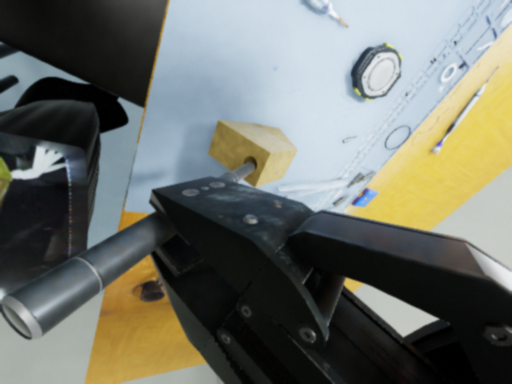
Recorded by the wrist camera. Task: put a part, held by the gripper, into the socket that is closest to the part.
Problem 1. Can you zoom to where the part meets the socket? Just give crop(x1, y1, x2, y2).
crop(190, 120, 290, 220)
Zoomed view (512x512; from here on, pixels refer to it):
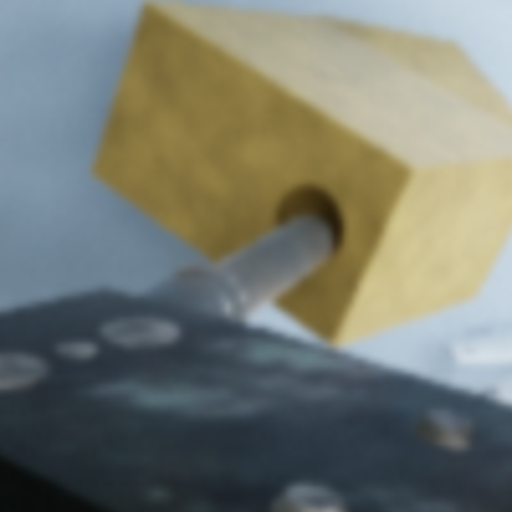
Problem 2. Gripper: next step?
Tilt the part's back end 9° up in the image and 10° away from the camera, pivoting on its leading end. Shift the part 1.7 mm up in the image and 3.8 mm away from the camera. Then slide it straight in.
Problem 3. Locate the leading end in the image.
[311, 238]
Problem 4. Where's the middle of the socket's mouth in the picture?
[308, 225]
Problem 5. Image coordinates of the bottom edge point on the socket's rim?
[316, 266]
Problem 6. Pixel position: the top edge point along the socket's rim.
[301, 185]
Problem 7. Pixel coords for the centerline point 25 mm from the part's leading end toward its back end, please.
[229, 293]
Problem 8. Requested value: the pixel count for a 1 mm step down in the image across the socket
7.5
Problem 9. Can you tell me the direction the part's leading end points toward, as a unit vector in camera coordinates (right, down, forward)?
[0.34, -0.34, 0.88]
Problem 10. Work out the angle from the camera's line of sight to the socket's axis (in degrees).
34°
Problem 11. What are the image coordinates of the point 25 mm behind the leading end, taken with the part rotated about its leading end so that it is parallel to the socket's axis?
[187, 263]
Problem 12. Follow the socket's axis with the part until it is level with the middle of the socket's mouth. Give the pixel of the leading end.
[334, 233]
